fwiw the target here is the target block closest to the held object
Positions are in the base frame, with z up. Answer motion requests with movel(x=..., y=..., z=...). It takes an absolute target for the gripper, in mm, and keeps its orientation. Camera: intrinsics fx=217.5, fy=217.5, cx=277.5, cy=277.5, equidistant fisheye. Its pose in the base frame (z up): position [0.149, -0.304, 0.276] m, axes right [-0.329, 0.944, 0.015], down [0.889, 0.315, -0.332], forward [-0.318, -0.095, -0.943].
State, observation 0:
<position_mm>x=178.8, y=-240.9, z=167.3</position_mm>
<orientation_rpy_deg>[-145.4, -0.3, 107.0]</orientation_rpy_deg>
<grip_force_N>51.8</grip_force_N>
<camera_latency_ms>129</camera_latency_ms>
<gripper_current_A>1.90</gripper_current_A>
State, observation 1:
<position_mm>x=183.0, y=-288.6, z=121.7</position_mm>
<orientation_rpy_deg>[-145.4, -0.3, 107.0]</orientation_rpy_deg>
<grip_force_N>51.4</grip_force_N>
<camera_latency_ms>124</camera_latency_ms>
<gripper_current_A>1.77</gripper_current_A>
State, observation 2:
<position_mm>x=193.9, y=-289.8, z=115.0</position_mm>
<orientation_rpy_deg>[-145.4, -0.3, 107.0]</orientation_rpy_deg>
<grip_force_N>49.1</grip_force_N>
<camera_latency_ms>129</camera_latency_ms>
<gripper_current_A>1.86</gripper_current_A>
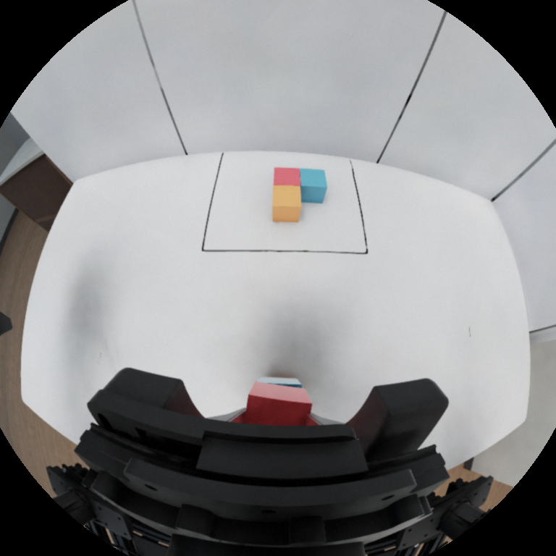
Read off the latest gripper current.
1.86 A

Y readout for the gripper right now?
-289.8 mm

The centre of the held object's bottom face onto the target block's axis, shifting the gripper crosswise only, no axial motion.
movel(x=195.3, y=-287.3, z=115.0)

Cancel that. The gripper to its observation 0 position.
movel(x=178.8, y=-240.9, z=167.3)

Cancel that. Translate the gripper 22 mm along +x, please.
movel(x=215.9, y=-289.8, z=115.0)
